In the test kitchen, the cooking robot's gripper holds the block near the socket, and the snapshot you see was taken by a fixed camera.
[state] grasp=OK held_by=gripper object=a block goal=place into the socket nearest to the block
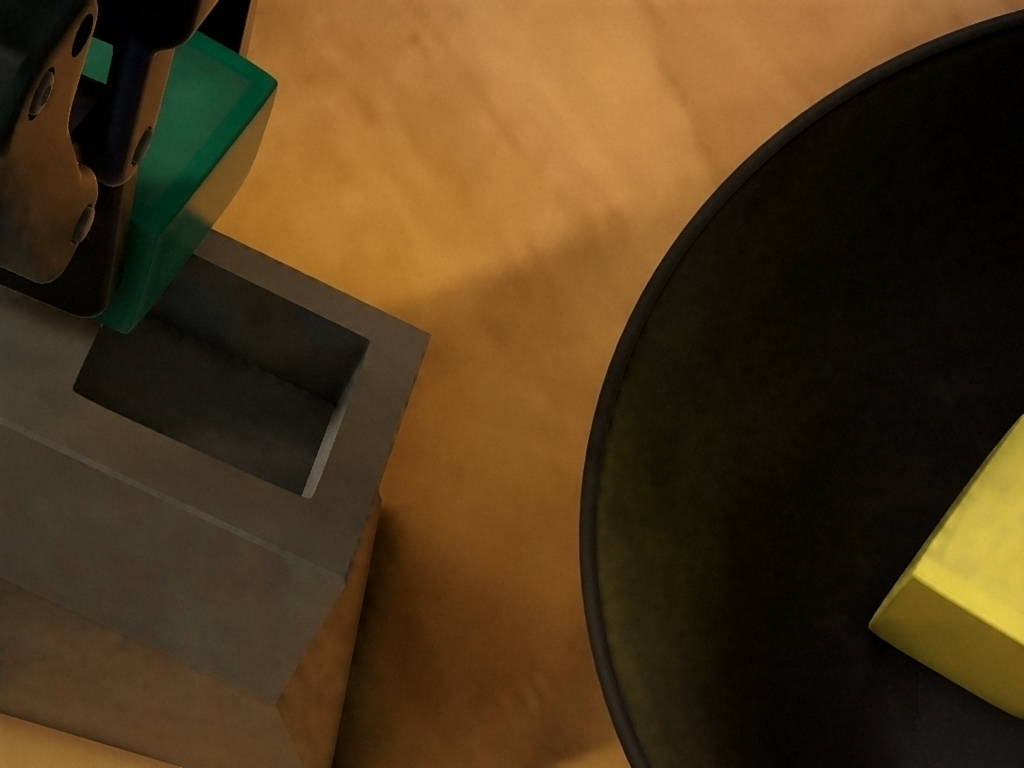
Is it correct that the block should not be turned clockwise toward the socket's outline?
Yes
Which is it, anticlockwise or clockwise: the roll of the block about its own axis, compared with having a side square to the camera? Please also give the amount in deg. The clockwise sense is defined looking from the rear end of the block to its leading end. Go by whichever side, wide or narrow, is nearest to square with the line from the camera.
21.1° clockwise
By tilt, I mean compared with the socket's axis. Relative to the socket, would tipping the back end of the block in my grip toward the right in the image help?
Yes
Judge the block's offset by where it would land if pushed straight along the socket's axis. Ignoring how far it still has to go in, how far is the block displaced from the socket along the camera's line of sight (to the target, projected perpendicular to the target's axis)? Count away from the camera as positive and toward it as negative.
+12.5 mm
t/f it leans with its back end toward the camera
true
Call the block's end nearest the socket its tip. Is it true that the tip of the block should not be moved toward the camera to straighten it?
No
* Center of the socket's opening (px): (226, 363)
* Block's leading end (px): (90, 198)
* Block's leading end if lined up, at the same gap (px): (242, 331)
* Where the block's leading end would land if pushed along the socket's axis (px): (75, 231)
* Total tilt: 19.5°
